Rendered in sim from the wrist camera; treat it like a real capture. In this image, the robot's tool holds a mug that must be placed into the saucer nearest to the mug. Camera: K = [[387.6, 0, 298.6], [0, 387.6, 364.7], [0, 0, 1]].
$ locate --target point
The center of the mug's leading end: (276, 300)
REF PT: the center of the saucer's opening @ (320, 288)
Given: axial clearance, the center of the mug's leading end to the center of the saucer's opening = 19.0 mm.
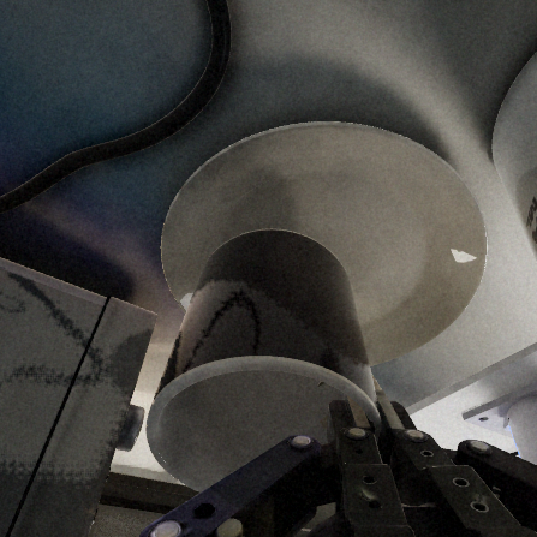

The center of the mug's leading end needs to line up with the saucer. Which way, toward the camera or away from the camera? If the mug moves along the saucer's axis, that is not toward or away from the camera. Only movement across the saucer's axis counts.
Away
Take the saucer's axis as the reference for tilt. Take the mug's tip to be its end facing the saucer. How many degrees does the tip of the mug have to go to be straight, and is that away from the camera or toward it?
14°, toward the camera
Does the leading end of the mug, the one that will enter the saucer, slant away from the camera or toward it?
away
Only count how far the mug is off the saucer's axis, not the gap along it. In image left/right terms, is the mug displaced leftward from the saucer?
Yes
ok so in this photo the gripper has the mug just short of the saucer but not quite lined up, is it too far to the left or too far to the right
too far to the left
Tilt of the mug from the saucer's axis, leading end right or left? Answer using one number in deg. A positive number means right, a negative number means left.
-2
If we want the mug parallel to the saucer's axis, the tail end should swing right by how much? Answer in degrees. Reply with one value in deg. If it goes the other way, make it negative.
-2
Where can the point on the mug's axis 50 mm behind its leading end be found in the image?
(272, 358)
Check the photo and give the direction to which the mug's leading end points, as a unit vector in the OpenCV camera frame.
[-0.01, -0.67, 0.74]
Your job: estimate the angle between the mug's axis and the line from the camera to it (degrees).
33 degrees
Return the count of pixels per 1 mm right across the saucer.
1.6
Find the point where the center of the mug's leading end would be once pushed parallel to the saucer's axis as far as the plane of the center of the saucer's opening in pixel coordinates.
(278, 277)
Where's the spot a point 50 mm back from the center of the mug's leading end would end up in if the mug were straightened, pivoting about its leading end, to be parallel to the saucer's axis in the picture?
(268, 375)
